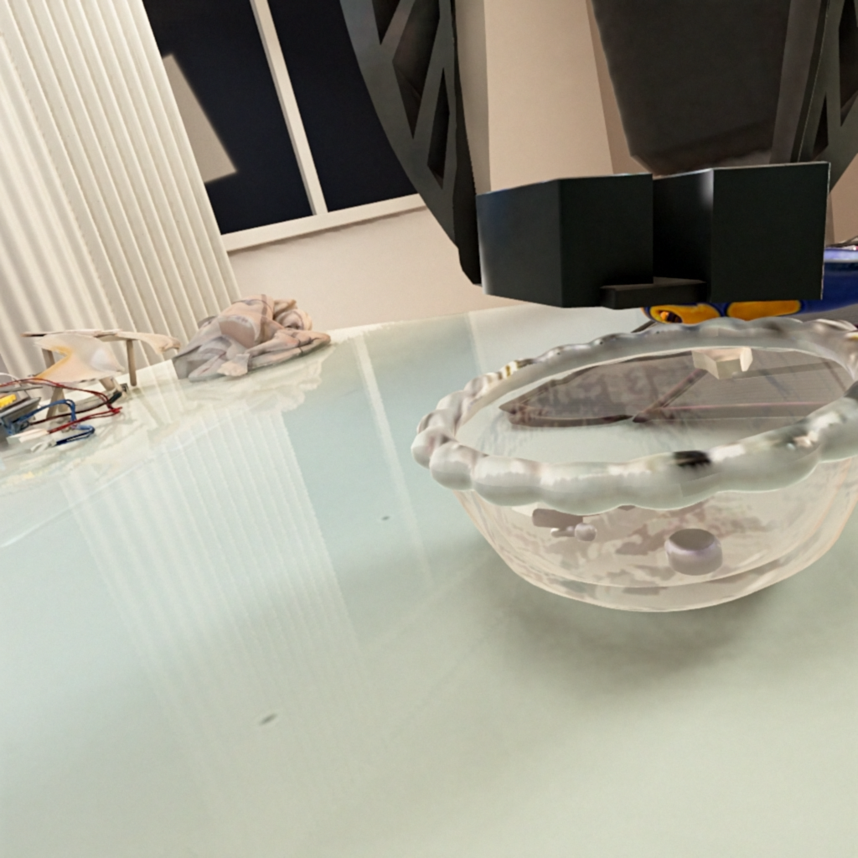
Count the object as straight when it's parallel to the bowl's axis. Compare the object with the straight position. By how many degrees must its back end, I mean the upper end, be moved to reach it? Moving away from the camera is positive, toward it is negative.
-3°
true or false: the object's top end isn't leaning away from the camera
false
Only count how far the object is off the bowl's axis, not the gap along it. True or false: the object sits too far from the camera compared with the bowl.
False
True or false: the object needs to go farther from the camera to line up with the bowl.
True
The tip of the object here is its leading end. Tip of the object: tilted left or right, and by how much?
Left by 11°
